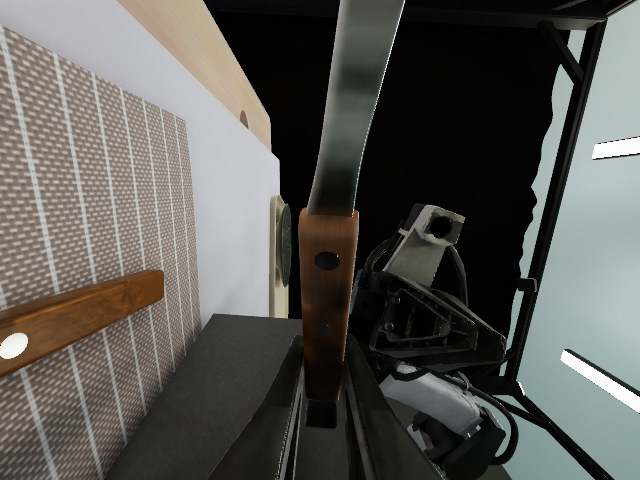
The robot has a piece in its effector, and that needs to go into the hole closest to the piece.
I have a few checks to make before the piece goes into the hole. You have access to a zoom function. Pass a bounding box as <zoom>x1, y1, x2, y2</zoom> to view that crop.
<zoom>210, 270, 410, 470</zoom>
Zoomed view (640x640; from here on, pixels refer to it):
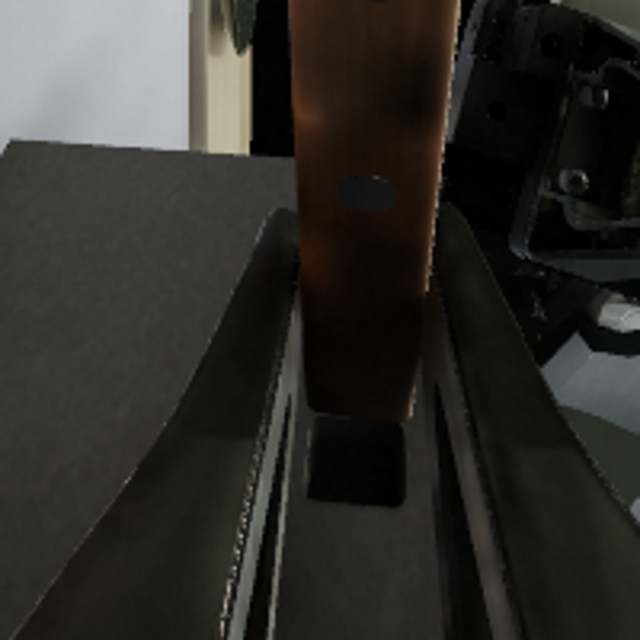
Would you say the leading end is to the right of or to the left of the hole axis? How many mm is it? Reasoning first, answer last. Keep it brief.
Leading end at x=360, y=381, hole at x=355, y=459
Gap along the axis ≈ 18.9 mm
Pushed straight in, it lands at x=356, y=454
Its miss has a component of 0.8 px to the right
Scale that way ≈ 6.39 px/mm
Offset = 0.8 / 6.39 = 0.1 mm
=> 0.1 mm right
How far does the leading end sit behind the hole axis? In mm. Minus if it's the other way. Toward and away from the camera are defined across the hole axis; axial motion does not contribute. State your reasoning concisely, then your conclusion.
Leading end at x=360, y=381, hole at x=355, y=459
Gap along the axis ≈ 18.9 mm
Pushed straight in, it lands at x=356, y=454
Its miss has a component of 5.2 px away from the viewer
Scale that way ≈ 7.12 px/mm
Offset = 5.2 / 7.12 = 0.7 mm
=> +0.7
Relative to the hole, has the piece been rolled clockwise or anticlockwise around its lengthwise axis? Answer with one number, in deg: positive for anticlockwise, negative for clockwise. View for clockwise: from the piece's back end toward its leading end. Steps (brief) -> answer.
Across its leading end, its midline runs from x=313, y=374 to x=408, y=387
Matched to the hole, that would run from x=313, y=377 to x=408, y=384
So it's rolled about 2° clockwise
=> -2
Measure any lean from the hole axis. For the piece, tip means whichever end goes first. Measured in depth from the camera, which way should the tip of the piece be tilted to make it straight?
Toward the camera
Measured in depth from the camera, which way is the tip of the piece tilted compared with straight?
Away from the camera
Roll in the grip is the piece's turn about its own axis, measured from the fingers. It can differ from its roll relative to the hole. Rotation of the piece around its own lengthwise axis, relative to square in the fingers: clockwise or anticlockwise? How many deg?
5 degrees clockwise
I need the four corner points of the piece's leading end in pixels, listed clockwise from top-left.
x=318, y=336, x=410, y=348, x=406, y=429, x=308, y=415
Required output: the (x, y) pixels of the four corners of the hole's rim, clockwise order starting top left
x=310, y=415, x=405, y=422, x=405, y=509, x=301, y=499
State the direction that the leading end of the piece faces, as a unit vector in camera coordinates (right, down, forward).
[-0.02, 0.78, 0.62]
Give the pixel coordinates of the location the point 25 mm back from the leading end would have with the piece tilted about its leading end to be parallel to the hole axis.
x=367, y=264
